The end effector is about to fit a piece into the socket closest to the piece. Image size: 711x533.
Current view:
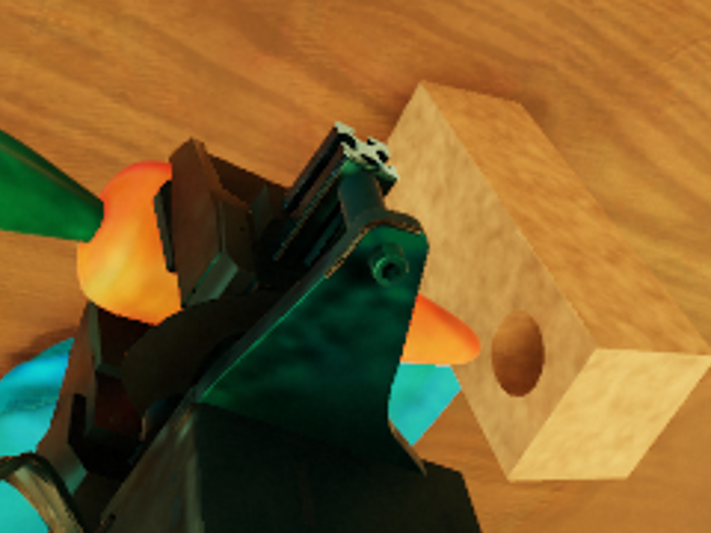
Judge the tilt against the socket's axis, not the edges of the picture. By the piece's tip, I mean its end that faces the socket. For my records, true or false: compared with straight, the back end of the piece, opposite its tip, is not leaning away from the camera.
True
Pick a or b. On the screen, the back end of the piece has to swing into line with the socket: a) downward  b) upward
a
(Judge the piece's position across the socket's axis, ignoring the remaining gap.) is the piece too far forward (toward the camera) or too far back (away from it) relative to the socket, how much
too far back, 2.5 mm
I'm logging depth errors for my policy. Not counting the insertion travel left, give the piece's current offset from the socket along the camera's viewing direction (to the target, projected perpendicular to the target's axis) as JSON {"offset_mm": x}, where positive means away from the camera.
{"offset_mm": 2.5}
